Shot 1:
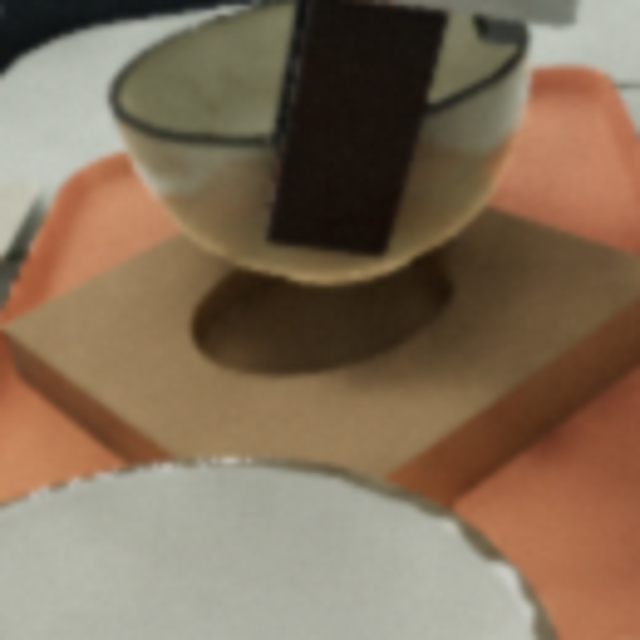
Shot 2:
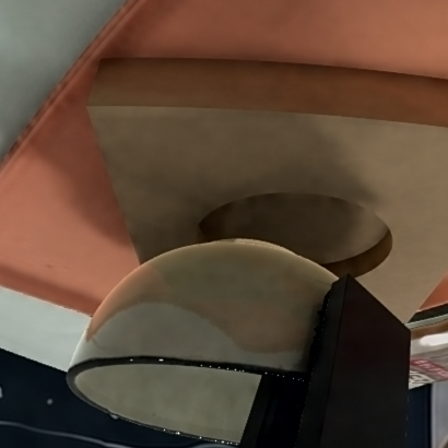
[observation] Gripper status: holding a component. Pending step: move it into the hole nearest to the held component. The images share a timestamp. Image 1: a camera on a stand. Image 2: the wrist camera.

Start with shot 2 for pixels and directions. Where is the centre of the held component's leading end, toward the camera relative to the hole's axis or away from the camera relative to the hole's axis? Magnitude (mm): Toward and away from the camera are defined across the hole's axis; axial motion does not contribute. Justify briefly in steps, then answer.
Shot 2: leading end at (249, 269), hole at (293, 247)
Shot 1: leading end at (346, 244), hole at (322, 298)
Let g be the gap along the axis, d the offset away from shot 2's camera, and s the offset to the right in shot 2
s ≈ -16.2 mm
In shot 2 it looks 8.8 mm out along the axis: 0.89 g + 0.46 d + 0.02 s = 8.8
In shot 1 it looks 10.4 mm across the axis (right is positive): -0.55 d - 0.83 s = 10.4
Solving: g = 7.4 mm, d = 5.5 mm
Final answer: away, 5.5 mm
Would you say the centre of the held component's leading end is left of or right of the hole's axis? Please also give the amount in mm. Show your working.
Leading end at (249, 269), hole at (293, 247)
Gap along the axis ≈ 7.4 mm
Pushed straight in, it lands at (250, 252)
Its miss has a component of 42.0 px left
Scale that way ≈ 2.6 px/mm
Offset = 42.0 / 2.6 = 16.2 mm
Final answer: left, 16.2 mm
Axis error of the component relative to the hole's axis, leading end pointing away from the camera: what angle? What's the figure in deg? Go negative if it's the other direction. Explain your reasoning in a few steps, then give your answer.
Leading end at (249, 269)
50 mm back along its center line: (233, 395)
If it were straight, that would be at (242, 397)
The difference has a component of 1.4 px toward the camera
At about 0.61 px/mm, that's 1.4 / 0.61 = 2.3 mm
Its tail end leans asin(2.3 / 50) = 3° that way, so its leading end points away from the camera
Final answer: 3
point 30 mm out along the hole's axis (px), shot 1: (298, 202)
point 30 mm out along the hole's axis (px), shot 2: (291, 321)
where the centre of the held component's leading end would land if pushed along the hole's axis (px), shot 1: (351, 266)
